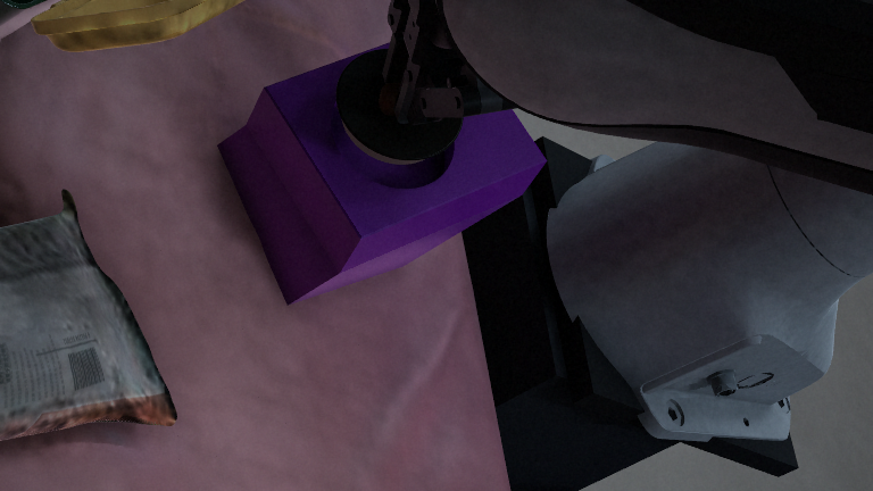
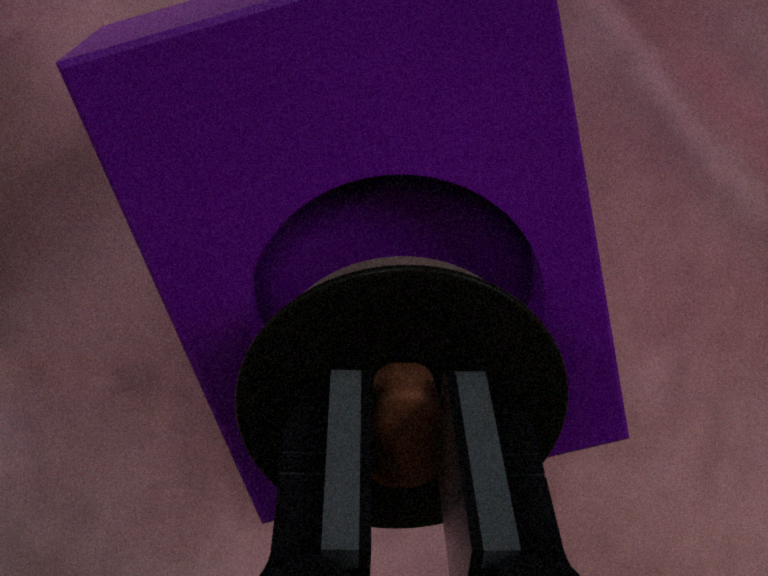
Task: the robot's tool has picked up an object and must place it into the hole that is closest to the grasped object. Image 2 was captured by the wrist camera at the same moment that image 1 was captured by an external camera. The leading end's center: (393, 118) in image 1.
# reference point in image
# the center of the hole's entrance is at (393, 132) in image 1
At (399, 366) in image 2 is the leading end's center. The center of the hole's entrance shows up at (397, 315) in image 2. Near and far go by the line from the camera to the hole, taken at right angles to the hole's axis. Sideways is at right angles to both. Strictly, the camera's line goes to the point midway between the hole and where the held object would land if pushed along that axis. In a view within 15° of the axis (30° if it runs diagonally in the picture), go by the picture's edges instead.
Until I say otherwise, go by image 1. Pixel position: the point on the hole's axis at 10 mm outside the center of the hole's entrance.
(400, 121)
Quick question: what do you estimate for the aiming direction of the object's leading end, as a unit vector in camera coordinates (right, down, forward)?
[-0.27, 0.48, 0.84]
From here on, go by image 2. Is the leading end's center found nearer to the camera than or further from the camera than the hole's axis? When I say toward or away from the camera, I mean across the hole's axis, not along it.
Further
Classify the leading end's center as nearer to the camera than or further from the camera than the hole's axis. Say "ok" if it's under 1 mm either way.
Further
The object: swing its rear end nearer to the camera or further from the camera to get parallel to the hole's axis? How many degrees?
Nearer, 3.5°
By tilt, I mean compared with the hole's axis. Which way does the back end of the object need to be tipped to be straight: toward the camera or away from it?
The back end needs to be tipped toward the camera.
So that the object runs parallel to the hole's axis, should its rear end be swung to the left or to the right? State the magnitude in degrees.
Right, 0.8°
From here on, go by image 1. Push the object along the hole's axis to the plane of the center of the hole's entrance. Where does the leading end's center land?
(384, 133)
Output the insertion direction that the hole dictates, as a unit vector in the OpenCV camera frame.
[-0.33, 0.48, 0.81]
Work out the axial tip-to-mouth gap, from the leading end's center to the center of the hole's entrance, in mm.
12.5 mm
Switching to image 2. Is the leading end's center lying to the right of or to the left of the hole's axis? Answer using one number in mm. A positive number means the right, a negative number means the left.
-0.6
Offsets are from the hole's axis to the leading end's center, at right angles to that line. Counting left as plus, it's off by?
0.6 mm
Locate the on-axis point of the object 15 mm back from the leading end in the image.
(402, 417)
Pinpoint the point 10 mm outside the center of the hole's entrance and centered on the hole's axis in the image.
(399, 340)
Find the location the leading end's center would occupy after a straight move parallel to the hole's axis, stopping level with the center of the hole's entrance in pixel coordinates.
(395, 333)
